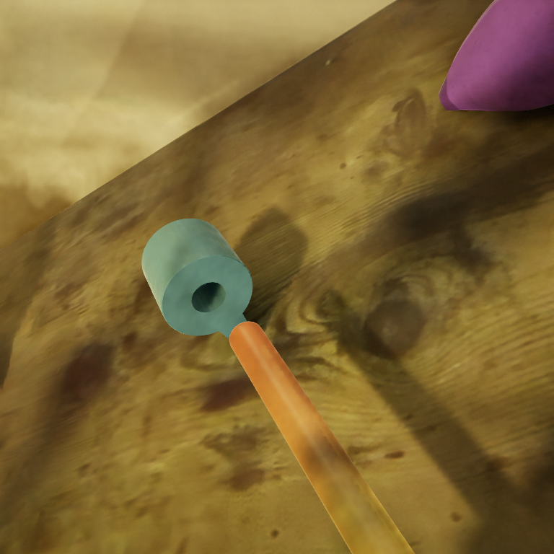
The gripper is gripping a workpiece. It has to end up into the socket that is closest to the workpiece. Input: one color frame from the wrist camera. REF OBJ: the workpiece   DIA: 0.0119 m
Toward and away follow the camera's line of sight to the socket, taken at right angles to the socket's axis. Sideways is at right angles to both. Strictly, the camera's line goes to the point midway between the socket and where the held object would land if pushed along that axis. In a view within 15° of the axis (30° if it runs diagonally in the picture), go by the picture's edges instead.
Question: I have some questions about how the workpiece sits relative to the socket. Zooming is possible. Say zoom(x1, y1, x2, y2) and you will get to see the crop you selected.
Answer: zoom(130, 160, 370, 400)
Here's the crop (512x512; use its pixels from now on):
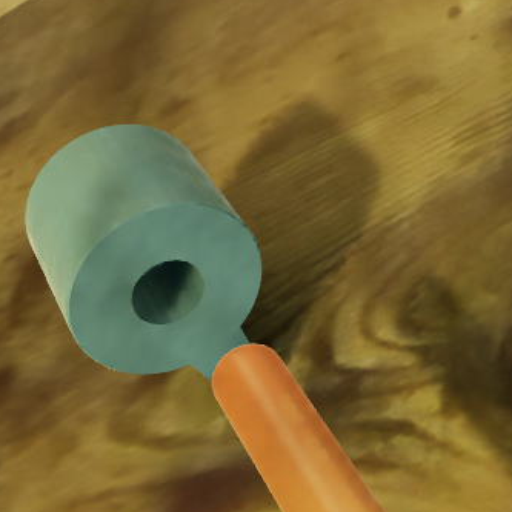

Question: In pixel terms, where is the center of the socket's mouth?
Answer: (168, 292)

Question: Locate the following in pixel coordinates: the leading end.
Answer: (241, 366)

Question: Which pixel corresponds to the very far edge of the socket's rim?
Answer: (183, 317)

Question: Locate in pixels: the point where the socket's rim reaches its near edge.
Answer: (152, 266)

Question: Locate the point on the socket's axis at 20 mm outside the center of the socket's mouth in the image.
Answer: (206, 356)

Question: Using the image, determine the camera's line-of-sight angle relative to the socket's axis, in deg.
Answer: 39°

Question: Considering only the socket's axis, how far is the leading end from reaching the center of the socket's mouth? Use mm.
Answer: 32.4 mm

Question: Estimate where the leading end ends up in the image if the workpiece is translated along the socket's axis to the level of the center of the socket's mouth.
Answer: (175, 261)

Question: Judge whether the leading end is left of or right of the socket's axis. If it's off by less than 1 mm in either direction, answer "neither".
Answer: right

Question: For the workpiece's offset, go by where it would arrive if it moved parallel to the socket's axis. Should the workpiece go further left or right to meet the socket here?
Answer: left

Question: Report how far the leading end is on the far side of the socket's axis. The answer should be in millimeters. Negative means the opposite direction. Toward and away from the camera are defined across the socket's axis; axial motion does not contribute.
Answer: -5.5
